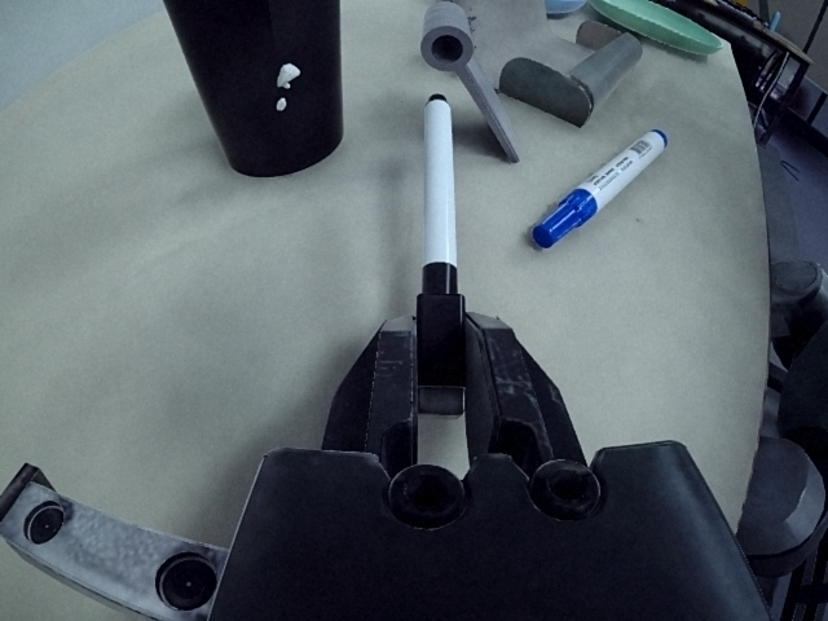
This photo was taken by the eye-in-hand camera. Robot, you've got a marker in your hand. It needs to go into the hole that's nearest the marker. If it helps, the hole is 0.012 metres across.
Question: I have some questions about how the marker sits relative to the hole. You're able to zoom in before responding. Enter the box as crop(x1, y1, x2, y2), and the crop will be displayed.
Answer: crop(360, 10, 510, 160)
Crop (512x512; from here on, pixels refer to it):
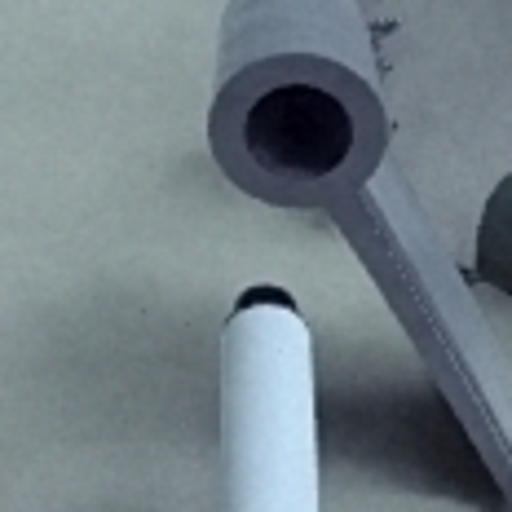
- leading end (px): [265, 307]
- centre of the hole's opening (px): [298, 132]
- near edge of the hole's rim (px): [297, 84]
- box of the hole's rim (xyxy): [244, 84, 352, 179]
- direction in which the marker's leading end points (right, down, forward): [0.02, -0.93, 0.37]
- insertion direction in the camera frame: [0.05, -0.84, 0.53]
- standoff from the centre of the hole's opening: 15 mm
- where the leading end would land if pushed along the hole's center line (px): [265, 250]
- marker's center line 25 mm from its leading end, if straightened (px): [263, 427]

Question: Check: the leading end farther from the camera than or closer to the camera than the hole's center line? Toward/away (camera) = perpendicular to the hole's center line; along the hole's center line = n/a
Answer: farther

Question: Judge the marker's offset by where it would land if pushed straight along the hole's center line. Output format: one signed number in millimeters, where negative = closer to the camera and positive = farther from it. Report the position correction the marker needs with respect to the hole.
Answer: -15

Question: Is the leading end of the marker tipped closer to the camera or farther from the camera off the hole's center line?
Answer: closer
